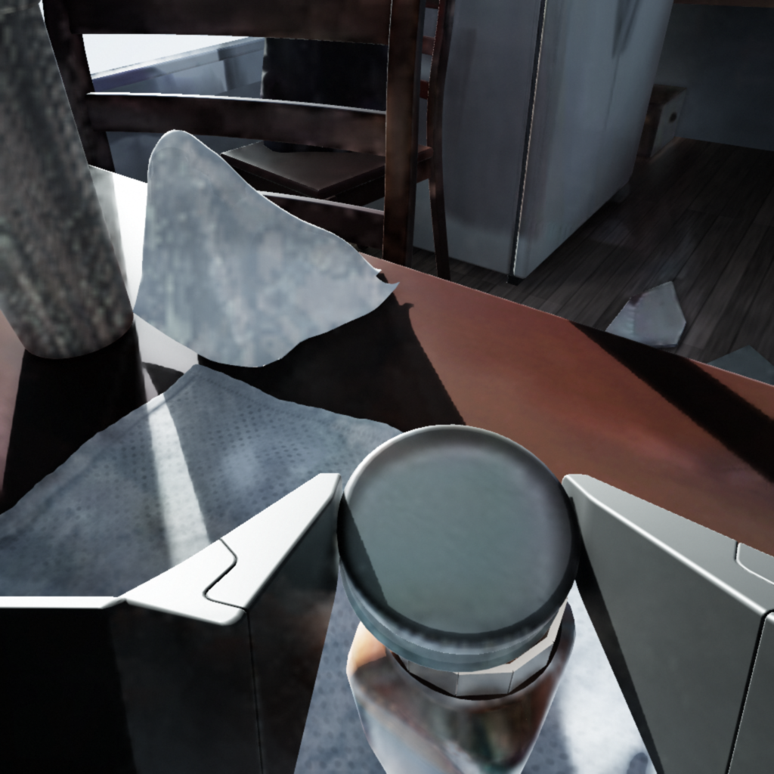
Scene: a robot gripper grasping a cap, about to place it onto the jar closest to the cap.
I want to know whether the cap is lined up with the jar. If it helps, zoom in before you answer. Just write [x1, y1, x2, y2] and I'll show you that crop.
[250, 314, 710, 774]
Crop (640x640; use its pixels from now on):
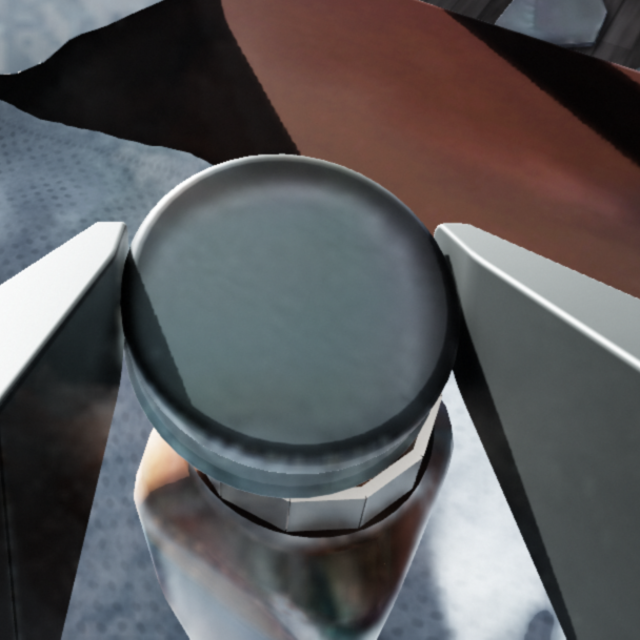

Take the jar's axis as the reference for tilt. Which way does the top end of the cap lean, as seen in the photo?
Right

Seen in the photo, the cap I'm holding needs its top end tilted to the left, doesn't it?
Yes

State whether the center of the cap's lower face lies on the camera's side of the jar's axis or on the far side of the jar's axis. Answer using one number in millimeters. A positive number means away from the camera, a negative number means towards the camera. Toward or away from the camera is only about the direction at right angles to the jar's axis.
1

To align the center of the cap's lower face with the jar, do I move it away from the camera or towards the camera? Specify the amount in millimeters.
1 mm towards

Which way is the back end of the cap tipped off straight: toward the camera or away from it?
The back end is tipped toward the camera.

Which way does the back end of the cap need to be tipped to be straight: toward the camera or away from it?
The back end needs to be tipped away from the camera.

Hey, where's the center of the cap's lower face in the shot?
(280,330)

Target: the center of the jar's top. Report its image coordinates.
(307,369)

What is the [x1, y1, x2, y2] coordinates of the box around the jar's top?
[179, 266, 439, 503]

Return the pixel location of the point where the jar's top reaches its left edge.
(179,351)

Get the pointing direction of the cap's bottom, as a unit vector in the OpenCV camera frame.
[0.00, 0.66, 0.75]

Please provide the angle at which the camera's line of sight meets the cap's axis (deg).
26

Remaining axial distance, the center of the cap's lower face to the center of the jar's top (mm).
7 mm

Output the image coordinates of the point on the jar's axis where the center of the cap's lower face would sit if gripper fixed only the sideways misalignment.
(310,342)

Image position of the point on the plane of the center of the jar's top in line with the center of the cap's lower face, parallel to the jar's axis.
(278,358)
